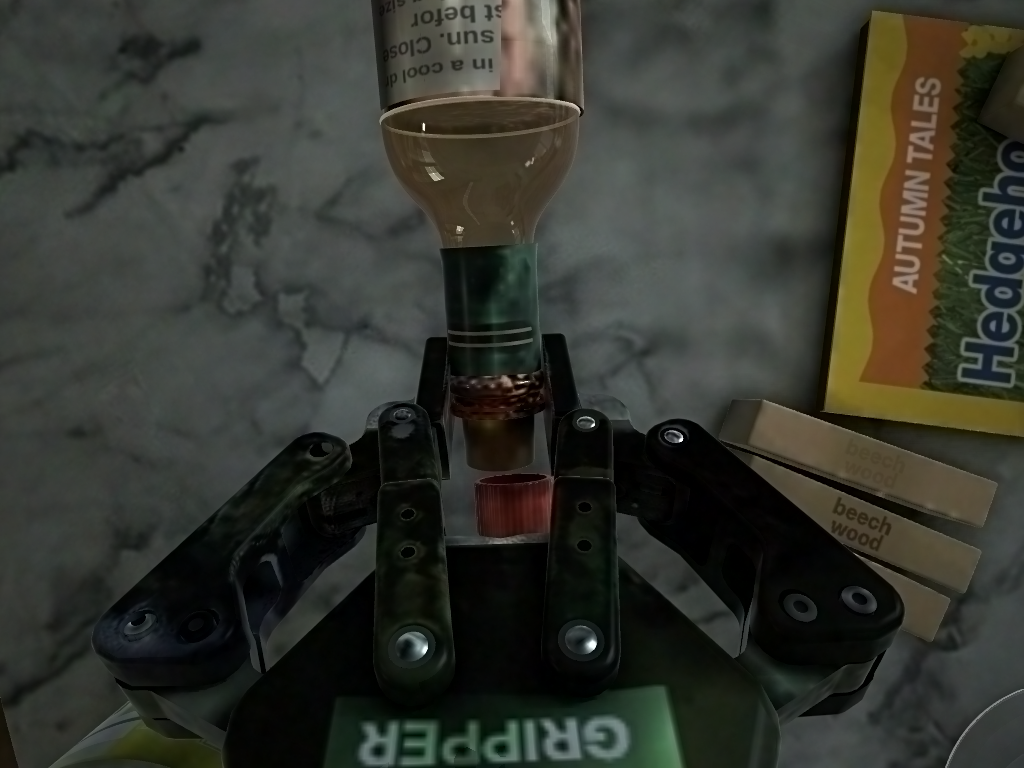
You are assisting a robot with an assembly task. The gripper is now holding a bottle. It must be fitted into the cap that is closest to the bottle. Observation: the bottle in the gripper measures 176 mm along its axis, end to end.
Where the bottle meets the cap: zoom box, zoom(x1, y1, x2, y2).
zoom(340, 230, 700, 590)
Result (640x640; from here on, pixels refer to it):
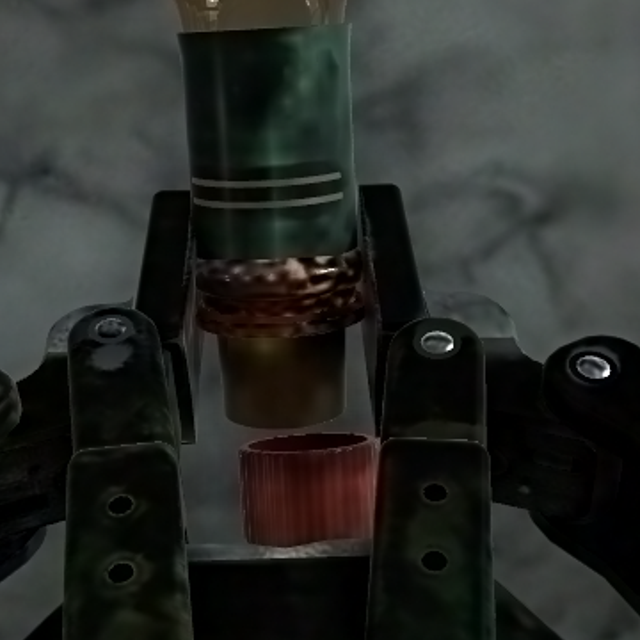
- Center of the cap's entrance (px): (307, 442)
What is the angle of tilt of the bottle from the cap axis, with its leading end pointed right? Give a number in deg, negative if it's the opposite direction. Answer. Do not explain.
0
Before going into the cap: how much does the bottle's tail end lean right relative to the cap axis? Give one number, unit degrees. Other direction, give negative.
0
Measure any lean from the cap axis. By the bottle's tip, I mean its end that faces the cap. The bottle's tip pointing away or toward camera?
away
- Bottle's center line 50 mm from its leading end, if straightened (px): (266, 92)
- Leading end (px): (285, 410)
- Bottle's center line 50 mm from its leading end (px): (267, 88)
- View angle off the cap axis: 82°
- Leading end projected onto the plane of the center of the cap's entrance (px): (288, 455)
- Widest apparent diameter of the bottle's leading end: 122 px
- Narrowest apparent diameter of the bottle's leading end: 39 px
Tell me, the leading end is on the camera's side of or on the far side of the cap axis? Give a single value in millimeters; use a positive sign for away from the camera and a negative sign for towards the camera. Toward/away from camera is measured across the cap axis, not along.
-12.0
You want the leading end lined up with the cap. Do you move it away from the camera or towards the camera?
Away
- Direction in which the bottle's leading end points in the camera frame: [0.05, 0.98, 0.21]
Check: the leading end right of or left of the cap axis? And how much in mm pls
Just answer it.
Left, 3.3 mm
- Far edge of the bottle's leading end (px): (284, 391)
